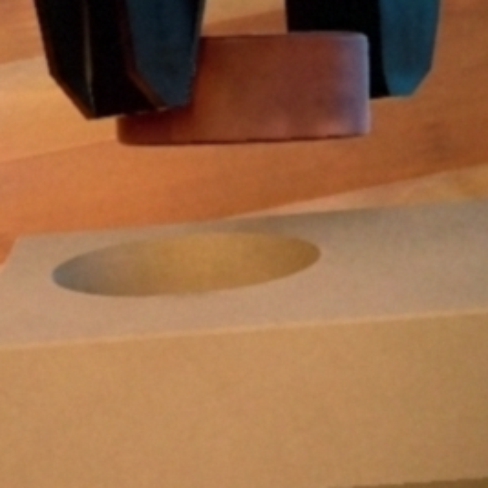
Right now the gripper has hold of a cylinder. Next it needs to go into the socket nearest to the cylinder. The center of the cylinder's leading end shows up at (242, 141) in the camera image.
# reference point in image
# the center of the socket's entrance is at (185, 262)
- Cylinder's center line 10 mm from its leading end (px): (240, 79)
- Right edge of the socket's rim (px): (320, 251)
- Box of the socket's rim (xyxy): [51, 232, 320, 296]
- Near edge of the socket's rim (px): (185, 295)
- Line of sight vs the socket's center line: 77 degrees
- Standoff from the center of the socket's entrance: 17 mm
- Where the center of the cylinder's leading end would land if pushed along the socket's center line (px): (250, 242)
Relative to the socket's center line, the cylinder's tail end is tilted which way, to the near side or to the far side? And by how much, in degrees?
8 degrees to the far side
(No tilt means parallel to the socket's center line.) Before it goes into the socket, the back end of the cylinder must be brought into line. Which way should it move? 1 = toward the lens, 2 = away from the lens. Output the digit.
1
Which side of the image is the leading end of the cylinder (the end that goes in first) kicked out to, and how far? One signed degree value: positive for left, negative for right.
3°
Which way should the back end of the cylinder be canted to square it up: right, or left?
It should be canted left.
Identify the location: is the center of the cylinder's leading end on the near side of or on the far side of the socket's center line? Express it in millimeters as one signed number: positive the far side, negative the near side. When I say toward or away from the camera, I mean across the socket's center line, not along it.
11
